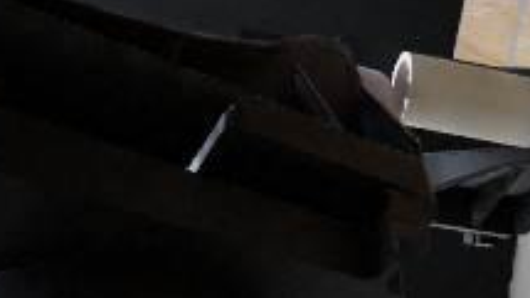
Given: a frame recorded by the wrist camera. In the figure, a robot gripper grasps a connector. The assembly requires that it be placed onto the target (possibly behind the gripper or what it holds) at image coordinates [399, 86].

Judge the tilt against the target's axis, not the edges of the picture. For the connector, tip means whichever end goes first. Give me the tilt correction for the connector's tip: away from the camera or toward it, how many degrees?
Toward the camera, 25°
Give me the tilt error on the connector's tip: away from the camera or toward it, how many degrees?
Away from the camera, 25°
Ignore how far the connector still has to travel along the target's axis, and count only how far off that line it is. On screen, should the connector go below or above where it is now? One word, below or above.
above
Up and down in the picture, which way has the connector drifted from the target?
Down
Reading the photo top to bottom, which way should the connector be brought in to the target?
Toward the top
